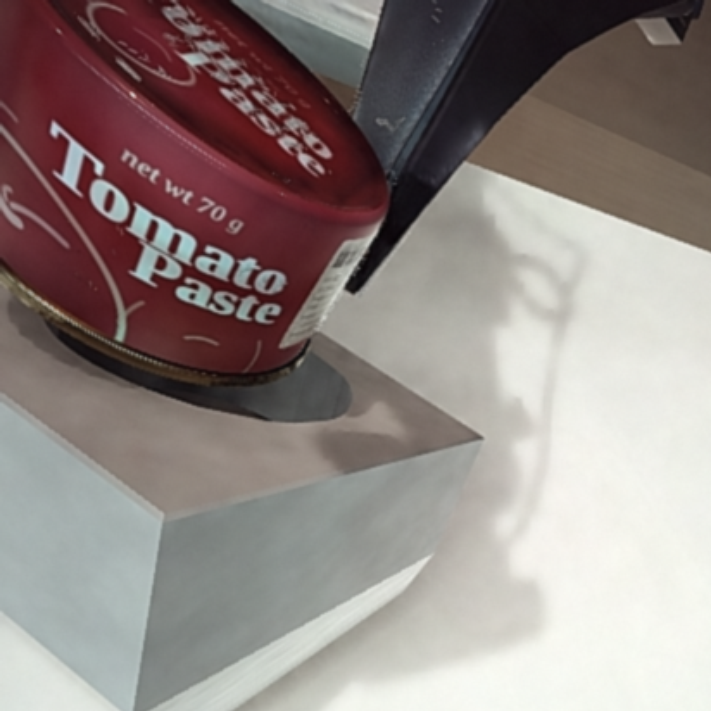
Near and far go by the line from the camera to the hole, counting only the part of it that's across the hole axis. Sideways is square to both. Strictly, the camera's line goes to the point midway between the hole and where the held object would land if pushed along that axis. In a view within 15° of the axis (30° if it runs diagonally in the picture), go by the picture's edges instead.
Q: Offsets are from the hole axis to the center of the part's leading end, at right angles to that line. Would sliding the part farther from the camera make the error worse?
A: No

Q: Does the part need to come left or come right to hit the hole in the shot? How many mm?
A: Right, 11.0 mm

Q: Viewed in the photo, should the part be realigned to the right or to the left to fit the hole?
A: Right

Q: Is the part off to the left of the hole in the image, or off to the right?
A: It's off to the left.

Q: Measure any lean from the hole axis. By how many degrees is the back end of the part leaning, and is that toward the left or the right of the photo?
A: 10°, toward the right.

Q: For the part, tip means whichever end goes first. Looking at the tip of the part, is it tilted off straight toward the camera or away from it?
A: Away

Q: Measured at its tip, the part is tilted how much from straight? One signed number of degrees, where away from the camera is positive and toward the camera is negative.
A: +20°
